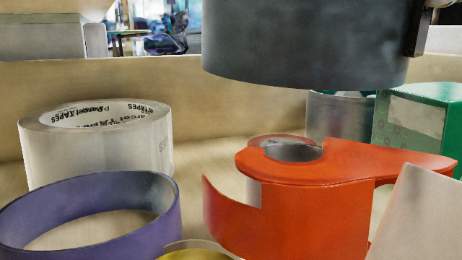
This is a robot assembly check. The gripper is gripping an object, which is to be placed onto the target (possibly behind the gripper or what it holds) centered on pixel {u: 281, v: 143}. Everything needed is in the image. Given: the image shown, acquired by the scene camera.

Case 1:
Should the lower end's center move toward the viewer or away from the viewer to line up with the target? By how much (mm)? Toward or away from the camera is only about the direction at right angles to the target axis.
Unclear from this view: somewhere between 3.0 mm toward and 8.0 mm away. I'd look again from closer, or from another side.
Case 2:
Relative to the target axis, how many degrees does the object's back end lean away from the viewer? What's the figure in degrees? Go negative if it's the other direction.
-1
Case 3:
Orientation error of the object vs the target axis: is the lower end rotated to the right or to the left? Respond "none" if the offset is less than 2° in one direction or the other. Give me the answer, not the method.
Left
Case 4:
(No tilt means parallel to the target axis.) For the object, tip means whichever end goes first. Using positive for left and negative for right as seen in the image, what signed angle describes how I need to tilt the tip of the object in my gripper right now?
-4°
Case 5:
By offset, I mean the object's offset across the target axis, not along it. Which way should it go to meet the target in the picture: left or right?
Left
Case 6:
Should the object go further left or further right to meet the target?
left
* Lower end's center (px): (298, 70)
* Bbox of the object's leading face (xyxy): [201, 57, 404, 91]
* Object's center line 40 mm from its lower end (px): (304, 11)
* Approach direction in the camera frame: [0.02, 0.96, 0.29]
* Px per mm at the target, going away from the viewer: 0.4
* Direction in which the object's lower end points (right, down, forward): [-0.05, 0.95, 0.31]
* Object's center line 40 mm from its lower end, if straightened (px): (300, 11)
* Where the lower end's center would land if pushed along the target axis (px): (296, 144)
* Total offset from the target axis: 10.8 mm
